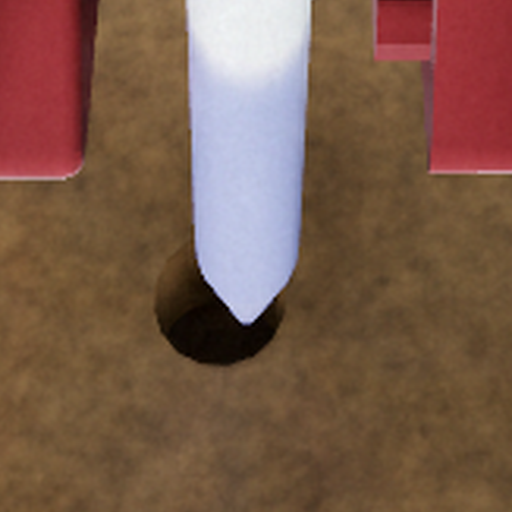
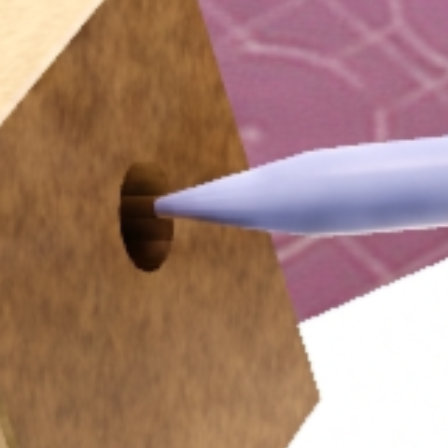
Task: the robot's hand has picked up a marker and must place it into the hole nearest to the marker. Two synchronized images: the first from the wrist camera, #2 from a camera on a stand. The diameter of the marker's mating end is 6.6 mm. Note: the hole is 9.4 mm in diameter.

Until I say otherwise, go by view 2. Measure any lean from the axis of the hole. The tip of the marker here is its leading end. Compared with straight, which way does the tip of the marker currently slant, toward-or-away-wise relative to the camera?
Away from the camera
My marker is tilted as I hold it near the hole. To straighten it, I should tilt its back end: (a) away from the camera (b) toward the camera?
a
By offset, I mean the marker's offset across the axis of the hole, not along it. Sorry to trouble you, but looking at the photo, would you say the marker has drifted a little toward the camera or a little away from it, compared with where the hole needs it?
toward
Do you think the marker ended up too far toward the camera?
Yes
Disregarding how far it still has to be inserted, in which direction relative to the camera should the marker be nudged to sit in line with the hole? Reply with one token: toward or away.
away
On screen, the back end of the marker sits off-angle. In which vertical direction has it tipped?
Up
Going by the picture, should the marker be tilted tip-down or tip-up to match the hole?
tip-up
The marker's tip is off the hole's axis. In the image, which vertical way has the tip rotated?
Down
